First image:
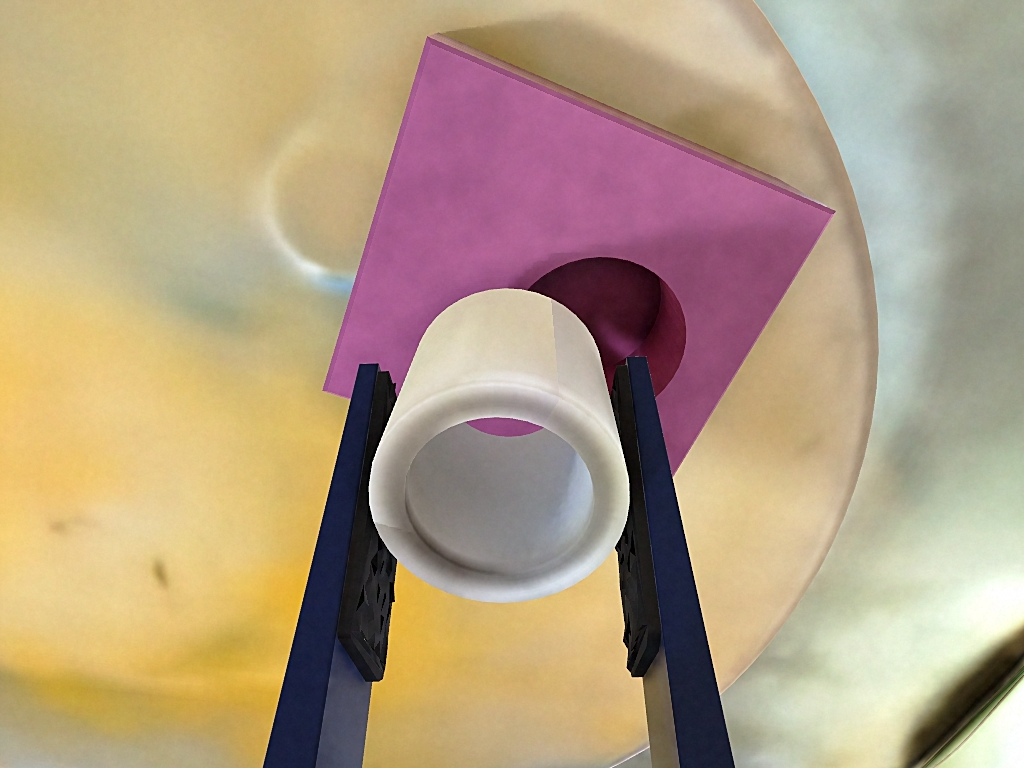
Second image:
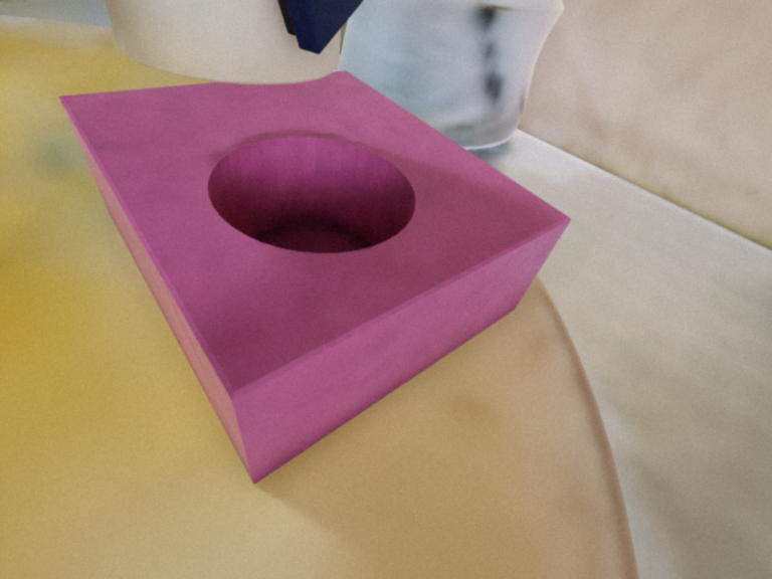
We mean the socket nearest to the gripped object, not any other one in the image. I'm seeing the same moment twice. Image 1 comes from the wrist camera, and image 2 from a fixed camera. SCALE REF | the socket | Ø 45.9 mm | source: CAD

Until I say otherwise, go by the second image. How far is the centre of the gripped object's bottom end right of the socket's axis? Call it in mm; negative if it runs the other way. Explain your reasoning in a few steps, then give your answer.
Leading end at (236, 53), socket at (317, 185)
Gap along the axis ≈ 20.4 mm
Pushed straight in, it lands at (246, 145)
Its miss has a component of 69.5 px left
Scale that way ≈ 4.38 px/mm
Offset = 69.5 / 4.38 = 15.9 mm
Final answer: -15.9
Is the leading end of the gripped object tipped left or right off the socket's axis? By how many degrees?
0 degrees
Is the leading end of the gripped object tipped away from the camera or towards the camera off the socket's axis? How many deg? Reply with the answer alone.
4 degrees towards
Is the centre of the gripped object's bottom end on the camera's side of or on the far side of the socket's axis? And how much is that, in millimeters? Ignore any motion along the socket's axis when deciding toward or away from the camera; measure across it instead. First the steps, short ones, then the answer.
The second image: leading end at (236, 53), socket at (317, 185)
The first image: leading end at (507, 377), socket at (595, 344)
Let g be the gap along the axis, d the offset away from the second image's camera, and s the offset to the right in the second image
s ≈ -15.9 mm
In the second image it looks 25.0 mm out along the axis: 0.84 g + 0.53 d + 0.05 s = 25.0
In the first image it looks 0.8 mm out along the axis: 0.45 g - 0.83 d - 0.33 s = 0.8
Solving: g = 20.4 mm, d = 16.4 mm
Final answer: 16.4 mm to the far side
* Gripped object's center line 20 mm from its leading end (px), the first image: (504, 420)
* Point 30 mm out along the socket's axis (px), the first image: (615, 404)
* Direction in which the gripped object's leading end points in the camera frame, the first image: [0.02, -0.43, 0.90]
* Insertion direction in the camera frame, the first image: [-0.03, -0.48, 0.88]
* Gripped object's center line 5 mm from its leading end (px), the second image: (234, 24)
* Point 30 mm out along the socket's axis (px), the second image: (323, 33)
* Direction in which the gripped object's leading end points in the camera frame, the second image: [-0.14, 0.73, 0.67]
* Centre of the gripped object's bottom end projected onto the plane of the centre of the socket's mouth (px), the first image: (505, 339)
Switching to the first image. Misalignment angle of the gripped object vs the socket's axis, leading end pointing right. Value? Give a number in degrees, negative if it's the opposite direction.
+3
